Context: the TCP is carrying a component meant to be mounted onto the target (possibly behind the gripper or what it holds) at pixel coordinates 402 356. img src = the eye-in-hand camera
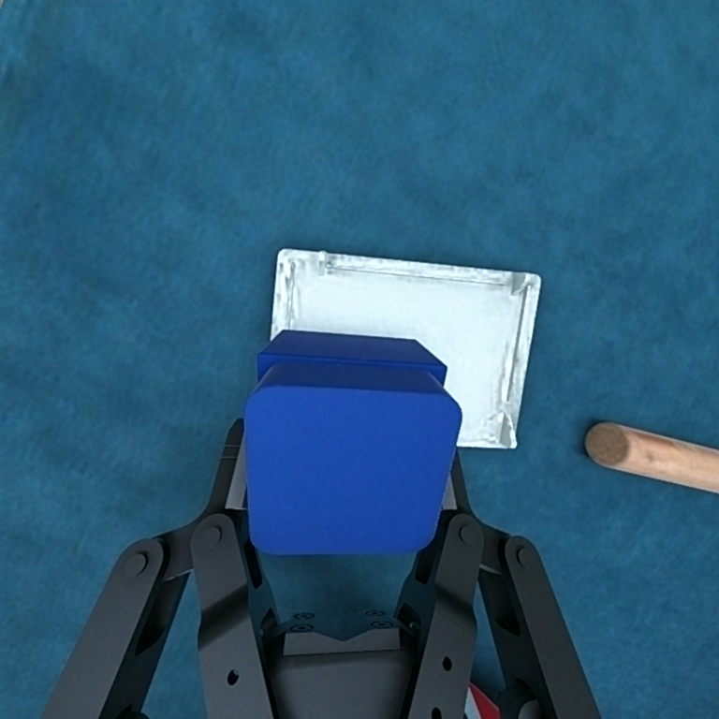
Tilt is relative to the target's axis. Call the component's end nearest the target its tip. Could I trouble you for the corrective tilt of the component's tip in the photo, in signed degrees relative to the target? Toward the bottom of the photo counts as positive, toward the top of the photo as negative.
+11°
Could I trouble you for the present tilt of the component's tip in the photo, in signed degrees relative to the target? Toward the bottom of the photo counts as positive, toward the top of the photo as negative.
-11°
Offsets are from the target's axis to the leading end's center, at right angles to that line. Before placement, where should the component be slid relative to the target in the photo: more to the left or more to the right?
It should be slid more to the right.
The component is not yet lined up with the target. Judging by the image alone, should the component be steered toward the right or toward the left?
Toward the right
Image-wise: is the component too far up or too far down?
Too far down
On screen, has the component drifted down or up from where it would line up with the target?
Down
